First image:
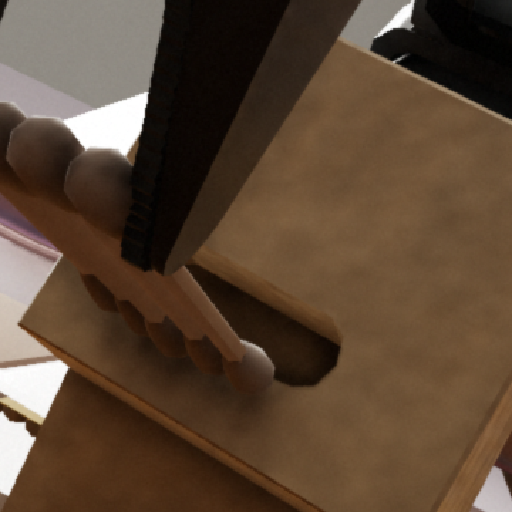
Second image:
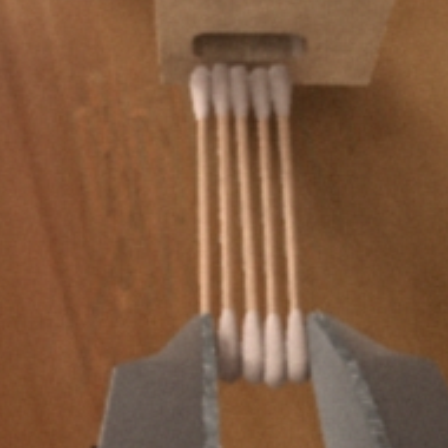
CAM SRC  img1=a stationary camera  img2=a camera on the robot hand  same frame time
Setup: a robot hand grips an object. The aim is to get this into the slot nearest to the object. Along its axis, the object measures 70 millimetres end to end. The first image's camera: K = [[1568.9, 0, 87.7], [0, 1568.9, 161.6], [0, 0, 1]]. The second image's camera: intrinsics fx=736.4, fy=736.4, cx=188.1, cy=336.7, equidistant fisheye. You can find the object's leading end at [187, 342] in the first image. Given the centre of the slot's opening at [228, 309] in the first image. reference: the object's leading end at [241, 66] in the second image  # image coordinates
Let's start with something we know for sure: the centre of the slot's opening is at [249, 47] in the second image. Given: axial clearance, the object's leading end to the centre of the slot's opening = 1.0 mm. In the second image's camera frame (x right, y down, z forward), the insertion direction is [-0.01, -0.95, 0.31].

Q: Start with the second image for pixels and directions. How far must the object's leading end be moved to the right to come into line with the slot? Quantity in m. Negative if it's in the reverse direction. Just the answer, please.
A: 0.002

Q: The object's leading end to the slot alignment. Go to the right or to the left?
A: Right

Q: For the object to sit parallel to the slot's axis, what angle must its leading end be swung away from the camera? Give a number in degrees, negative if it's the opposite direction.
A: 1

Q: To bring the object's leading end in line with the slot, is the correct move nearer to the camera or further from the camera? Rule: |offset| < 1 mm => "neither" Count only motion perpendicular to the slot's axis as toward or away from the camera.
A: Nearer

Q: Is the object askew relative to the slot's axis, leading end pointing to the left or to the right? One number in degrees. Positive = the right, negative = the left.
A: 1

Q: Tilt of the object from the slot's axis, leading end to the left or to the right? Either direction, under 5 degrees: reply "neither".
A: neither
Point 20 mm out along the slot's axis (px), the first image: [196, 258]
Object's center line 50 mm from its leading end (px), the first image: [62, 203]
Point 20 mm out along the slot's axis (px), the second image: [255, 124]
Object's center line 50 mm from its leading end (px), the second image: [251, 282]
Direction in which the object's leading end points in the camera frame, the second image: [-0.01, -0.96, 0.30]
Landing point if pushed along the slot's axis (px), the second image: [240, 62]
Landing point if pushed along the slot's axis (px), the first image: [189, 344]
